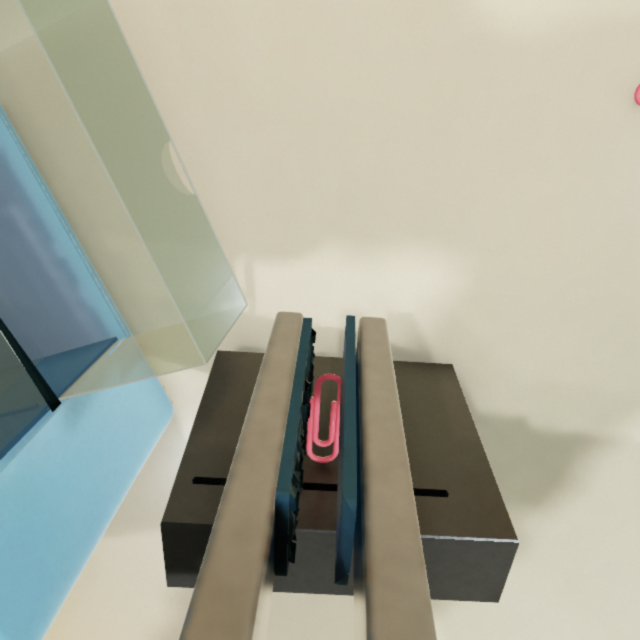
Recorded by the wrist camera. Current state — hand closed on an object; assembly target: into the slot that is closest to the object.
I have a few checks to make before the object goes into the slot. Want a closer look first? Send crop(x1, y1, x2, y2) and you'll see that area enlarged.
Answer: crop(220, 330, 390, 500)
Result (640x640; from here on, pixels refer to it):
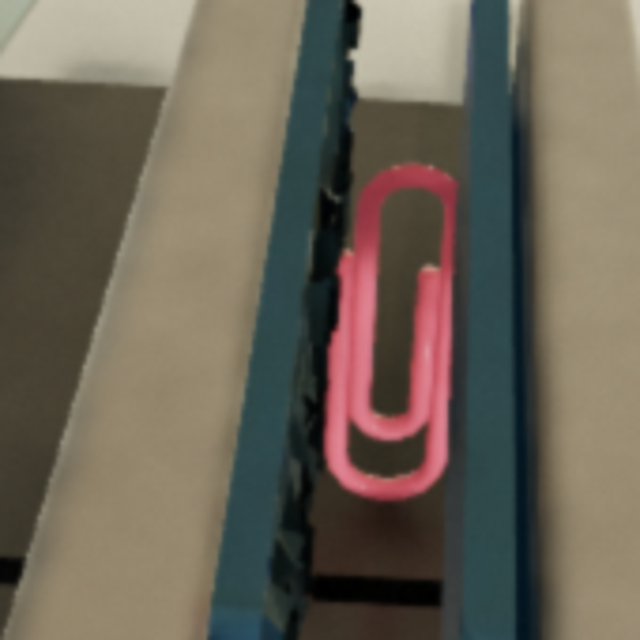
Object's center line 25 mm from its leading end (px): [401, 221]
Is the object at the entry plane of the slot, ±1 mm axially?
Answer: Yes
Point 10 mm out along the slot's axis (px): [391, 477]
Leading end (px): [383, 496]
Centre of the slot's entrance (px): [380, 590]
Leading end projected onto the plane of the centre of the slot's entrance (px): [382, 504]
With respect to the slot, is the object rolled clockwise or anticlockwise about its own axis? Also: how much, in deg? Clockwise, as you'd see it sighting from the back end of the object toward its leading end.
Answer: Clockwise, 1 deg
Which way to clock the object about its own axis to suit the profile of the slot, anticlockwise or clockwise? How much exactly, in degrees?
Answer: Anticlockwise, 1 deg
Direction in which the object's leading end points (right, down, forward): [-0.04, 0.84, 0.54]
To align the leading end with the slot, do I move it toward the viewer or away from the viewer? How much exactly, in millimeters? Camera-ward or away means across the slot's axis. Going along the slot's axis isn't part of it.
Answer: Toward, 8.1 mm
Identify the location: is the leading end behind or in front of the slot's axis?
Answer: Behind
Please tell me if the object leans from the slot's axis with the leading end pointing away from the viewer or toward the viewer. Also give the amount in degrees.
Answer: Away, 4 deg
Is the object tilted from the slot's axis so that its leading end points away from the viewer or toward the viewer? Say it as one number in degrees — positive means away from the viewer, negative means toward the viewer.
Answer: 4
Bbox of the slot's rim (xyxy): [308, 574, 452, 607]
